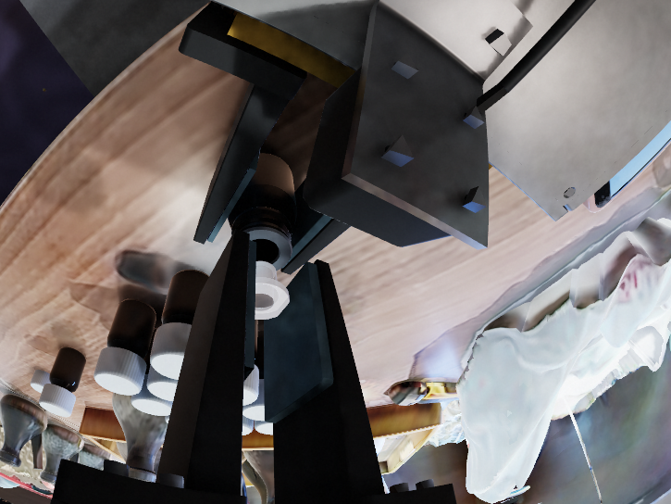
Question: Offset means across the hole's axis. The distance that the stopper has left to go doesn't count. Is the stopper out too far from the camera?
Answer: Yes
